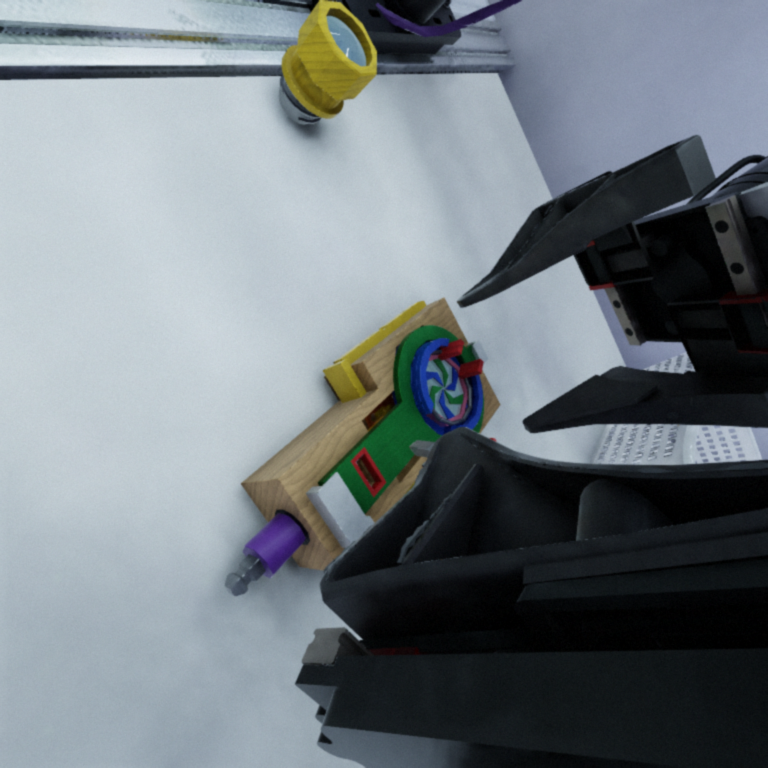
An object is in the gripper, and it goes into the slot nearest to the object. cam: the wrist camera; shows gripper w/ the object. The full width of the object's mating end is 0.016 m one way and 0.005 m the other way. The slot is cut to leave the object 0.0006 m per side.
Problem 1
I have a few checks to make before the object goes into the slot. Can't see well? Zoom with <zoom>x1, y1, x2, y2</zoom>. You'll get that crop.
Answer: <zoom>320, 380, 460, 520</zoom>
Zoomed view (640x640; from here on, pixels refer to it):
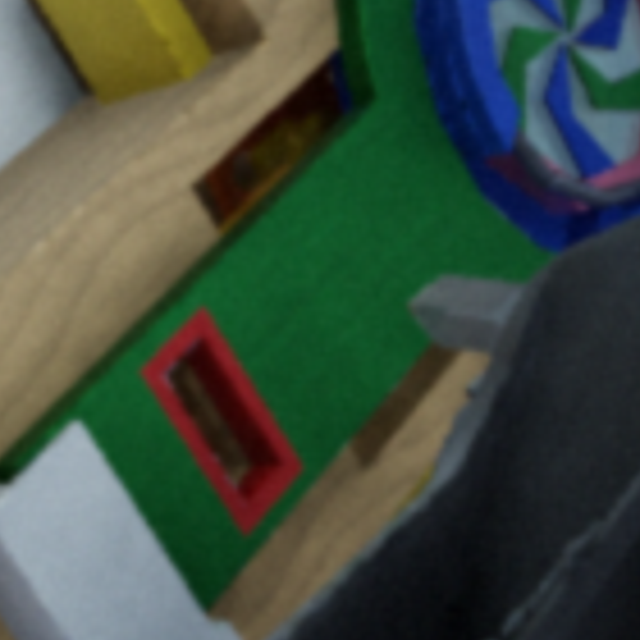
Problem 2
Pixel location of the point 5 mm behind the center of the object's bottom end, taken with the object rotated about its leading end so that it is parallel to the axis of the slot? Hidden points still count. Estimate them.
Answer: (487,345)
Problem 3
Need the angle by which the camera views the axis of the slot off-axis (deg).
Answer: 41°
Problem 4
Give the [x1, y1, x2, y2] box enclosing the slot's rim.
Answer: [167, 339, 279, 501]
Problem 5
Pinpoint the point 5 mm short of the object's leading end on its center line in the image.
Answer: (478,355)
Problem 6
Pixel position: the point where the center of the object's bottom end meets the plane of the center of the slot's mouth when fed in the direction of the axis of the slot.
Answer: (204,383)
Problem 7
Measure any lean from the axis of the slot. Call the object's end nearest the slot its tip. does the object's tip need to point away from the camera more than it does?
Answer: no
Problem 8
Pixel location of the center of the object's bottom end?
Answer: (449,350)
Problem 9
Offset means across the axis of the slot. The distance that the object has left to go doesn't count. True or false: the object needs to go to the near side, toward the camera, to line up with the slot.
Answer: False
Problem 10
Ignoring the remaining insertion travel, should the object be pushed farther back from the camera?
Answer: Yes.
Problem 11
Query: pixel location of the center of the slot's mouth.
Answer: (224,420)
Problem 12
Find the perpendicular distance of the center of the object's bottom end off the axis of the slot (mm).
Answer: 5 mm
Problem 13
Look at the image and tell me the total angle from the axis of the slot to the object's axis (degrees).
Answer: 17°
